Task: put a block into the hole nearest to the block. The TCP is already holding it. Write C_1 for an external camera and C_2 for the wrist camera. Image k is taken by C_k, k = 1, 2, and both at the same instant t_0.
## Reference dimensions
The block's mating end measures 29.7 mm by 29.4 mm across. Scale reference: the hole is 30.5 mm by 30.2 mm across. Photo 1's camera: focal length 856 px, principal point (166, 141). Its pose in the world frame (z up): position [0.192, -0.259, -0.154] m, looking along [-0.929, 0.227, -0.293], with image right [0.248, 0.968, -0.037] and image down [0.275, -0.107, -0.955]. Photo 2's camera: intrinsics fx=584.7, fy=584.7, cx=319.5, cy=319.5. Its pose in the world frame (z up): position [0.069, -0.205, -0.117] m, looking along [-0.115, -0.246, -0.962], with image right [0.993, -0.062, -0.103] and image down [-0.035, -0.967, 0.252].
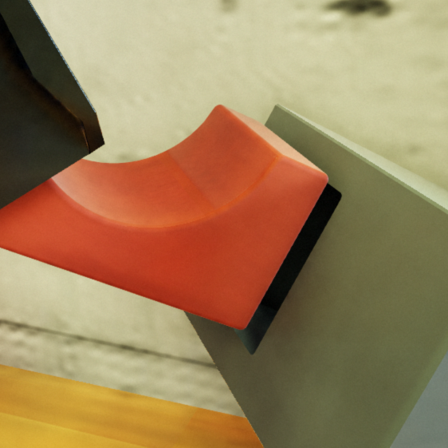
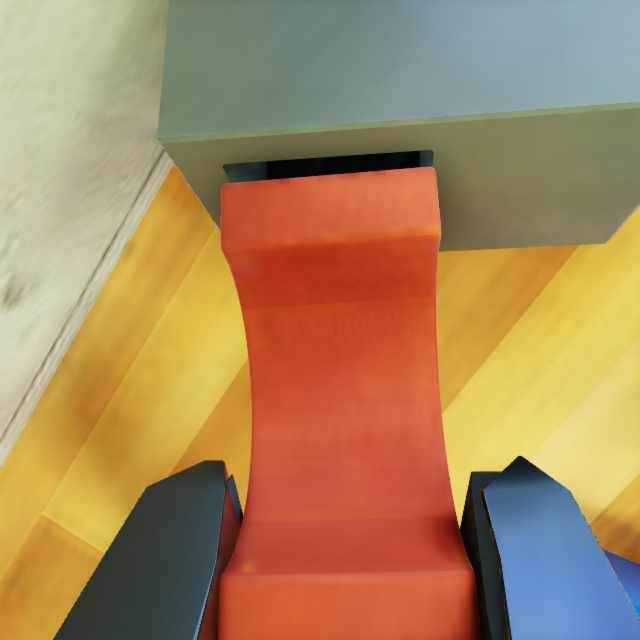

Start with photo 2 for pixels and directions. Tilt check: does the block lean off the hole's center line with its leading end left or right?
Left

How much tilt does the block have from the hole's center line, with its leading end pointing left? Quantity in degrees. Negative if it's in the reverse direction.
2

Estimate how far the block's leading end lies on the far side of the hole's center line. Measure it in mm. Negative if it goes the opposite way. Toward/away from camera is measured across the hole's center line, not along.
-2.7

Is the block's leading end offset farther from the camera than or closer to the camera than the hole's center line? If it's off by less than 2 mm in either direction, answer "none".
Closer

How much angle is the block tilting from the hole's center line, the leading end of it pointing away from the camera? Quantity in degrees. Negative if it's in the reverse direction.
-1

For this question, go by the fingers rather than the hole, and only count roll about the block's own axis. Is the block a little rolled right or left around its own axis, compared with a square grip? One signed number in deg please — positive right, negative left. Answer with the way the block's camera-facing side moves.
-1

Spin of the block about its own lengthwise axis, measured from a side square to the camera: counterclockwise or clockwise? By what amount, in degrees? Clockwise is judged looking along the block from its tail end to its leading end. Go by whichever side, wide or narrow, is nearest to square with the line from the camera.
Counterclockwise, 3°

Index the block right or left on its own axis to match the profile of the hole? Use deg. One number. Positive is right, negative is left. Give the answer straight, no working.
-1
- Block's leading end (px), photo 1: (254, 220)
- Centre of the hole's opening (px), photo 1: (263, 240)
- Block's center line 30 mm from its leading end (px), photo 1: (103, 156)
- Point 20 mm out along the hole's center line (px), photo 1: (166, 198)
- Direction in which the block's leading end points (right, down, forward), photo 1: [0.85, 0.37, 0.37]
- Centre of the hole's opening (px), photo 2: (335, 206)
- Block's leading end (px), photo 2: (333, 217)
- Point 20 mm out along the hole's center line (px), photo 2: (336, 321)
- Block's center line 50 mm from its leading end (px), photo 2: (349, 550)
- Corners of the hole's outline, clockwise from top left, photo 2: (221, 164), (434, 149), (424, 238), (265, 246)
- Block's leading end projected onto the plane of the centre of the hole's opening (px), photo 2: (333, 198)
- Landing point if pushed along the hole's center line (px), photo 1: (270, 227)
